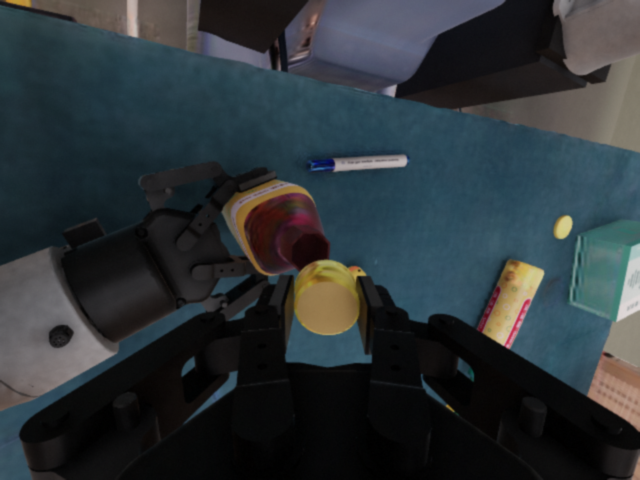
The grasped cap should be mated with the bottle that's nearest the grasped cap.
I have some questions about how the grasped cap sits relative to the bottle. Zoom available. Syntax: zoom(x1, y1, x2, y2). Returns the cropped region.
zoom(230, 200, 390, 360)
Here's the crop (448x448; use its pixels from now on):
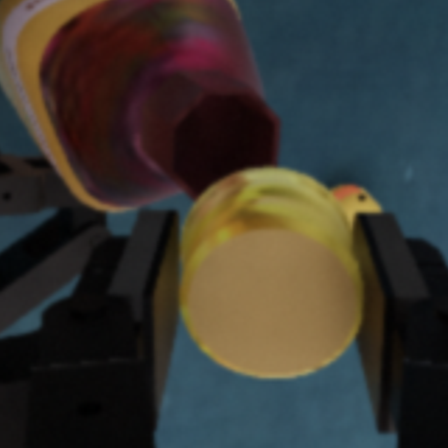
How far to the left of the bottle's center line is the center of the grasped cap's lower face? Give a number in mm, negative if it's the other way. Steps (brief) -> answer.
Leading end at (267, 245), bottle at (224, 146)
Gap along the axis ≈ 24.5 mm
Pushed straight on, it lands at (221, 203)
Its miss has a component of 4.2 px left
Scale that way ≈ 4.35 px/mm
Offset = 4.2 / 4.35 = 1.0 mm
Answer: 1.0
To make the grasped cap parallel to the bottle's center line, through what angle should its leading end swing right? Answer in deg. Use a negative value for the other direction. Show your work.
Leading end at (267, 245)
20 mm back along its center line: (269, 296)
If it were straight, that would be at (314, 289)
The difference has a component of 42.5 px left
At about 5.35 px/mm, that's 42.5 / 5.35 = 7.9 mm
Its rear end leans asin(7.9 / 20) = 23° that way, so its leading end points right
Answer: -23
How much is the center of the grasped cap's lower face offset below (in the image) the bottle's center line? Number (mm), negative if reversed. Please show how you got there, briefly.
Leading end at (267, 245), bottle at (224, 146)
Gap along the axis ≈ 24.5 mm
Pushed straight on, it lands at (221, 203)
Its miss has a component of 56.4 px toward the bottom of the picture
Scale that way ≈ 4.37 px/mm
Offset = 56.4 / 4.37 = 12.9 mm
Answer: 12.9
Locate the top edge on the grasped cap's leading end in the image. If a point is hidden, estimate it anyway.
(267, 164)
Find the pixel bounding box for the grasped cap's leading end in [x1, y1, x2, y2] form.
[181, 166, 353, 320]
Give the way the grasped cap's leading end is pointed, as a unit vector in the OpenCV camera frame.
[0.00, -0.28, 0.96]
